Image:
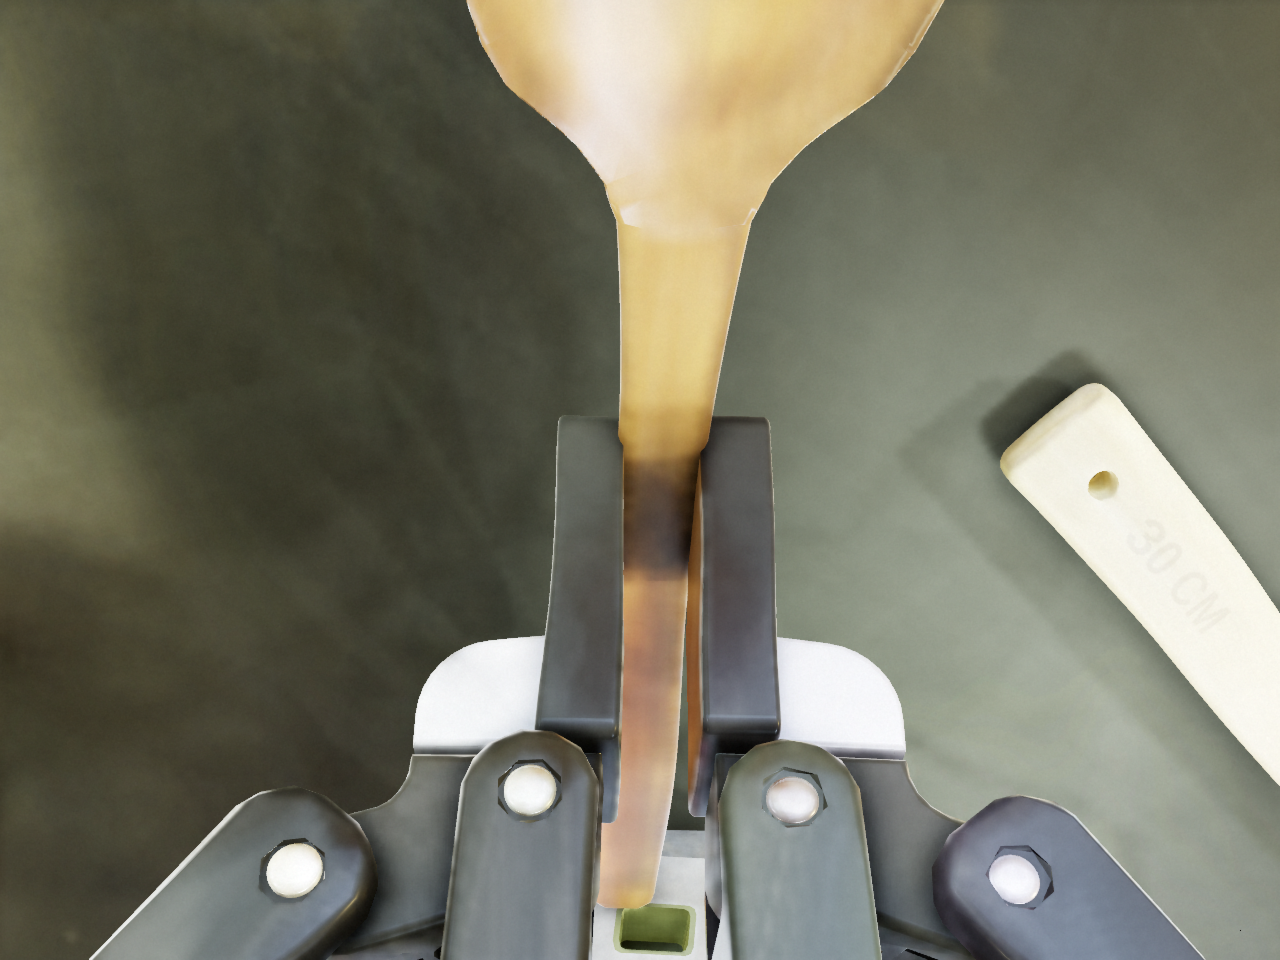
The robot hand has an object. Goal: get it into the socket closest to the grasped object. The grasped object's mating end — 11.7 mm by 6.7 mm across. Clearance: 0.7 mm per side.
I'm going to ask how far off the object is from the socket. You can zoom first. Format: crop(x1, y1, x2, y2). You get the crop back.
crop(540, 760, 740, 960)
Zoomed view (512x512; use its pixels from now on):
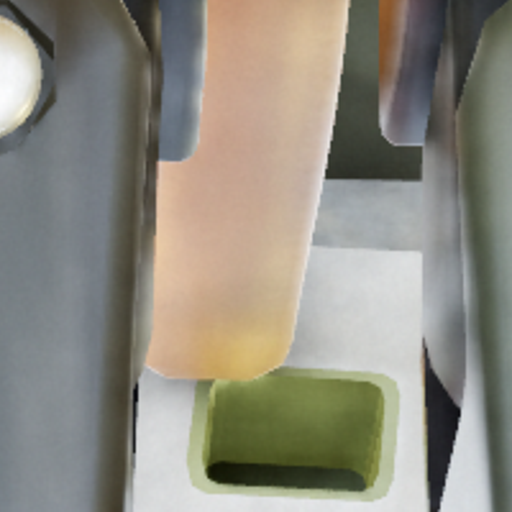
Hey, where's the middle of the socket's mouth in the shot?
(294, 432)
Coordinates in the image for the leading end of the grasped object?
(212, 343)
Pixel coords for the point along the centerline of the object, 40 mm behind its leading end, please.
(234, 101)
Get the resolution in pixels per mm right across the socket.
14.0
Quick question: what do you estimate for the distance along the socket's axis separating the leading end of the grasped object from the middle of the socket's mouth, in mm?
1.1 mm
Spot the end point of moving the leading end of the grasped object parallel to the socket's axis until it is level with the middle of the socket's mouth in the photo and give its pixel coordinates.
(211, 348)
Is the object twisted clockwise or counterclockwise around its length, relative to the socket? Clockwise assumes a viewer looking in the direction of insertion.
counterclockwise
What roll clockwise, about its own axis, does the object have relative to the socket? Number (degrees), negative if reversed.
-2
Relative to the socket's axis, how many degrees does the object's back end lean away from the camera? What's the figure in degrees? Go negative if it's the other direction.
1
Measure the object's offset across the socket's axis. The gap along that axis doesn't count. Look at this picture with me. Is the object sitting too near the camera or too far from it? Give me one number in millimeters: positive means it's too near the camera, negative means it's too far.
-5.2 mm
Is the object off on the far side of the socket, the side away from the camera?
Yes
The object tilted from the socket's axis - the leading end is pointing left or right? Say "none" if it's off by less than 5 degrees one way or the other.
none
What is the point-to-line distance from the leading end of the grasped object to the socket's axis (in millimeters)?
8.4 mm
